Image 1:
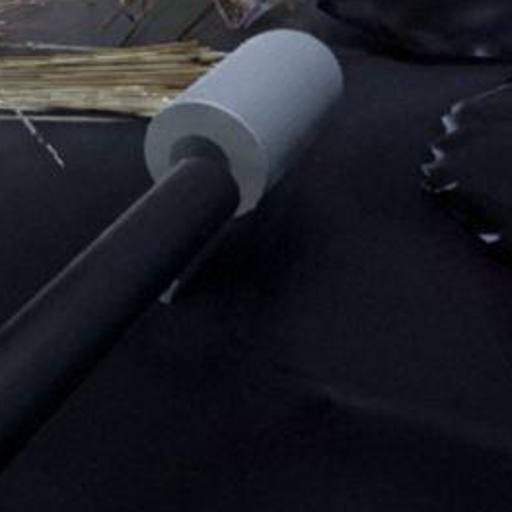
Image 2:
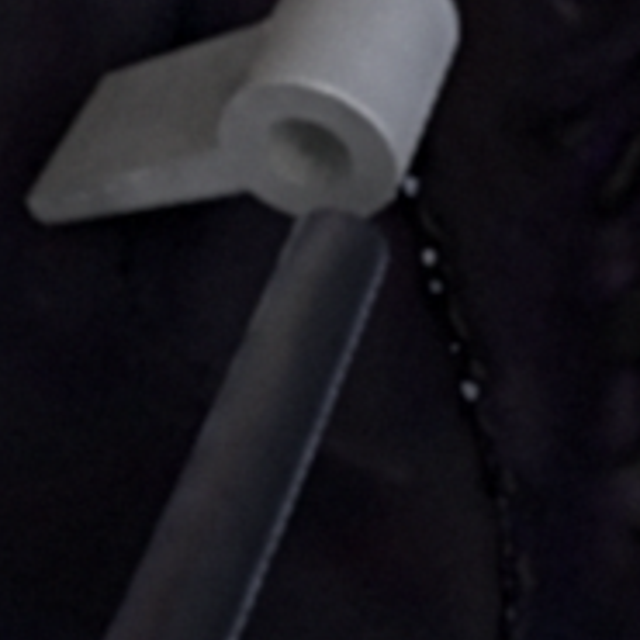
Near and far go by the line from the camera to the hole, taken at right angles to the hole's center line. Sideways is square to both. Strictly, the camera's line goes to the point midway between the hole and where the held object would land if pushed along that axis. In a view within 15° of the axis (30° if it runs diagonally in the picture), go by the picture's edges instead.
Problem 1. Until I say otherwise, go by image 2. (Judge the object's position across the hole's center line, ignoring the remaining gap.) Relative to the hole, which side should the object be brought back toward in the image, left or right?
Left
